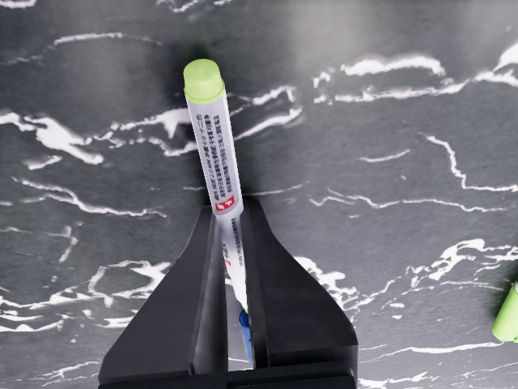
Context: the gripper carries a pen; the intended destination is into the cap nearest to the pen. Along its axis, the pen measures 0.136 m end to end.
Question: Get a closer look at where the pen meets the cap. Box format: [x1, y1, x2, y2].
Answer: [190, 270, 290, 370]
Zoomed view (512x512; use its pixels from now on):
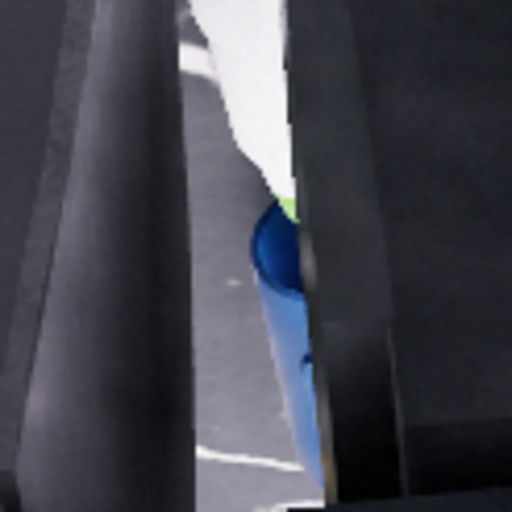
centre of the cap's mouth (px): (313, 242)
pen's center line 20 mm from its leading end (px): (278, 104)
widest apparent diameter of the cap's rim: 111 px
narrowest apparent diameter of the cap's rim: 98 px
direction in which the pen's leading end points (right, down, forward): [0.08, 0.61, 0.79]
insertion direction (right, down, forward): [0.09, 0.62, 0.78]
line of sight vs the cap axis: 27.9°
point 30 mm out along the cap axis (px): (272, 61)
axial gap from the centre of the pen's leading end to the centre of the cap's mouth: 0 mm
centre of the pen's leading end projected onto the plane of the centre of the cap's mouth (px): (301, 218)
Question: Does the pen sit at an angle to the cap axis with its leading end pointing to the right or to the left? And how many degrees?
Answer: 0.8° left
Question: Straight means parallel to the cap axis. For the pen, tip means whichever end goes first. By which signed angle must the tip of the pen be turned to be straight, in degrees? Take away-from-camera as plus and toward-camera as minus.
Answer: -1.6°
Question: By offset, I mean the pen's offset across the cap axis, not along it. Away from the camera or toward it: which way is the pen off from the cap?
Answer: away
